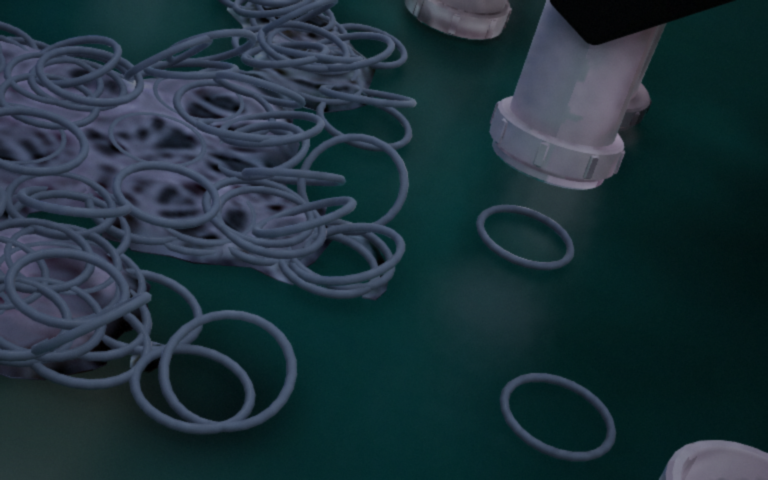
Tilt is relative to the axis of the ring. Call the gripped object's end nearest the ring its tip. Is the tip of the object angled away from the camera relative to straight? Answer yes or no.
no
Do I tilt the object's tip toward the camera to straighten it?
No.
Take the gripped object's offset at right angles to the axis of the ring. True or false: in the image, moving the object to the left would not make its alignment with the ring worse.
False
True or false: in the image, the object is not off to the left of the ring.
False
